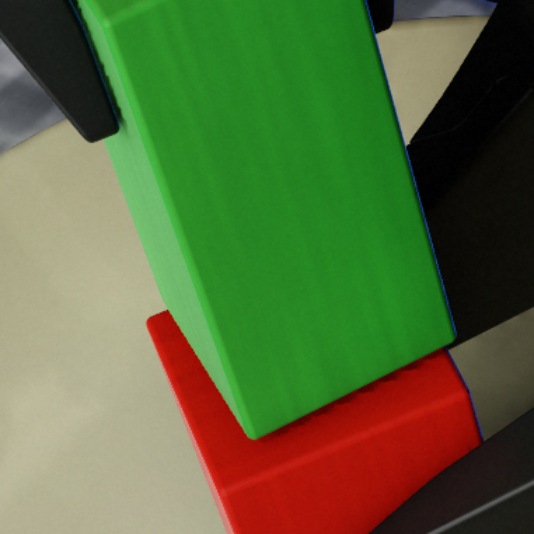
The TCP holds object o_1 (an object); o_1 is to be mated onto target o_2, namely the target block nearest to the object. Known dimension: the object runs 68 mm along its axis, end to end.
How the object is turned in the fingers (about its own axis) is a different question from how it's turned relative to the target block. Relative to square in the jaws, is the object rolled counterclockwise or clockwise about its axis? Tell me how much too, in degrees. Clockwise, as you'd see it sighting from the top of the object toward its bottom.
7° counterclockwise

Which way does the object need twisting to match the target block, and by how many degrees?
Clockwise, 6°

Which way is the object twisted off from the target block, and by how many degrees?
Counterclockwise, 6°

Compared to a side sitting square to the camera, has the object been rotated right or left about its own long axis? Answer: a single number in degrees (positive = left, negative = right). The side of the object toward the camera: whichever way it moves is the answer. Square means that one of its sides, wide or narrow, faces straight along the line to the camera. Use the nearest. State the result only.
-12

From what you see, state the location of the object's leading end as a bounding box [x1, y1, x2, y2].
[161, 203, 460, 445]

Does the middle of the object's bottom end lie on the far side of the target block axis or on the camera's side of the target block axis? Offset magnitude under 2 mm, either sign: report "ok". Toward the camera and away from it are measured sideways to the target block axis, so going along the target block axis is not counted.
Far side

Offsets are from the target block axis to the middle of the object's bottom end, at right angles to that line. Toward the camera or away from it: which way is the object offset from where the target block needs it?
Away

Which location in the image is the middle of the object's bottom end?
(307, 320)

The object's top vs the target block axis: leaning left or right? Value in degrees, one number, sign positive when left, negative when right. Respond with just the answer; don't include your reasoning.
0

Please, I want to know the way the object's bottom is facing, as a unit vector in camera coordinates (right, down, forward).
[0.26, 0.67, 0.70]

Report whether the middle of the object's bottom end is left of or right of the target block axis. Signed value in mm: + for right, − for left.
+2

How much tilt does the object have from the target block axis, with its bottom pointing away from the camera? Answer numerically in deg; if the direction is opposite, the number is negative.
0

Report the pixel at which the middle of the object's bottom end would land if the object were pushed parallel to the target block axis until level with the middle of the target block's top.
(309, 327)

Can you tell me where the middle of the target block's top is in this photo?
(301, 351)
